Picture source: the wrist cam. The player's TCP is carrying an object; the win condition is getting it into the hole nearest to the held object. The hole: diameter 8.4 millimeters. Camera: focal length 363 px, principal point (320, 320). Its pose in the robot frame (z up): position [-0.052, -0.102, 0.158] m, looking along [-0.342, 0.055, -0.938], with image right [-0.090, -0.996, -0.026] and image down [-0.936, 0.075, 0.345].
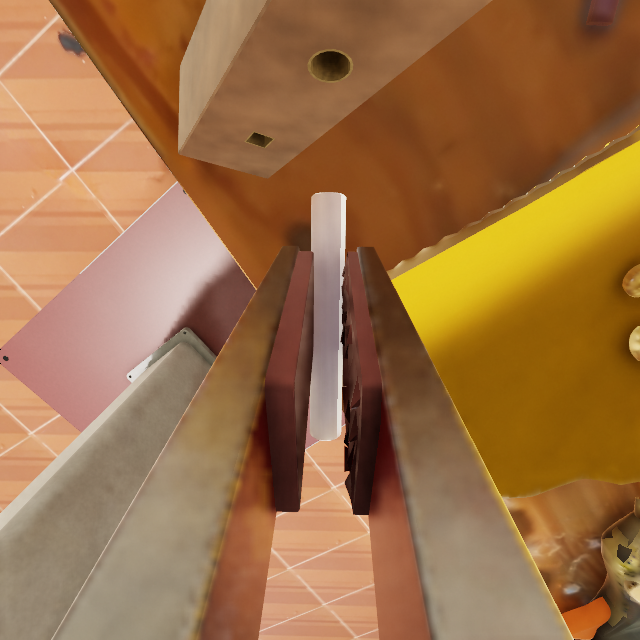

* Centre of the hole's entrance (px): (330, 67)
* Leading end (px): (328, 195)
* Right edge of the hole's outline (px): (350, 66)
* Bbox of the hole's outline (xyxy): [310, 51, 350, 81]
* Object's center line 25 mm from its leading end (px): (327, 313)
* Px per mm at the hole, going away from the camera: 3.6
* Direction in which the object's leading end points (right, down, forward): [0.01, -0.99, -0.16]
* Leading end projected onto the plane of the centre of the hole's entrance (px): (329, 72)
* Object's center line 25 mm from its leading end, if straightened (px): (328, 314)
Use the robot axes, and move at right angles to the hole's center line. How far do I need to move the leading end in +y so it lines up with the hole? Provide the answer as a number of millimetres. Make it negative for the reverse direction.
-0.2
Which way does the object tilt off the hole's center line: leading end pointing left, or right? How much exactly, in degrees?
Right, 0.6°
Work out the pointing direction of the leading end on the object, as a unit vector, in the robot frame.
[0.98, -0.09, -0.19]
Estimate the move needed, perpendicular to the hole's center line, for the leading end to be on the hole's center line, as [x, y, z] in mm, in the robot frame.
[0.6, -0.2, 1.5]
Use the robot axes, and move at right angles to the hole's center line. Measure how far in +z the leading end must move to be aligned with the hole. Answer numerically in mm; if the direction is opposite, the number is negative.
1.5
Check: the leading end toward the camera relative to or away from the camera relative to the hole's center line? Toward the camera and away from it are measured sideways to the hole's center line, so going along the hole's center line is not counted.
Away
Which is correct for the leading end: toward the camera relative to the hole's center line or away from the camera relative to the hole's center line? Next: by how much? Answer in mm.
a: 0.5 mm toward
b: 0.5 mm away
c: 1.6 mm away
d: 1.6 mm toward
c
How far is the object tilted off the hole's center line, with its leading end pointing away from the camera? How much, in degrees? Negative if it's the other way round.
-11.6
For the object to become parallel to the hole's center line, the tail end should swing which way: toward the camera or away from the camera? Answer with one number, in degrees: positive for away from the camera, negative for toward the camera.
-11.6
